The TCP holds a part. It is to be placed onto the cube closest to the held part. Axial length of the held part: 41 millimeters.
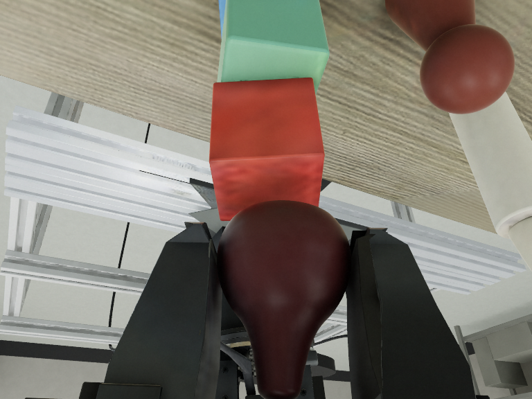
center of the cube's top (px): (268,193)
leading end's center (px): (284,229)
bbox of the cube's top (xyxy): [207, 155, 329, 223]
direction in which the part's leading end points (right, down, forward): [0.06, -0.83, 0.55]
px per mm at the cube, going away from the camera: 2.1
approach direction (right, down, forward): [-0.04, -0.83, 0.56]
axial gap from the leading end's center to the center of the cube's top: 11.3 mm
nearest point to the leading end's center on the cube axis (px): (270,229)
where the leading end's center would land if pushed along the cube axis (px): (282,193)

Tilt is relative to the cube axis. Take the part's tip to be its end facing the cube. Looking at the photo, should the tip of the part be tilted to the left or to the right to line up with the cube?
To the left.

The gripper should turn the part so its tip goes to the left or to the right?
So the tip goes to the left.
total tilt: 5.3°
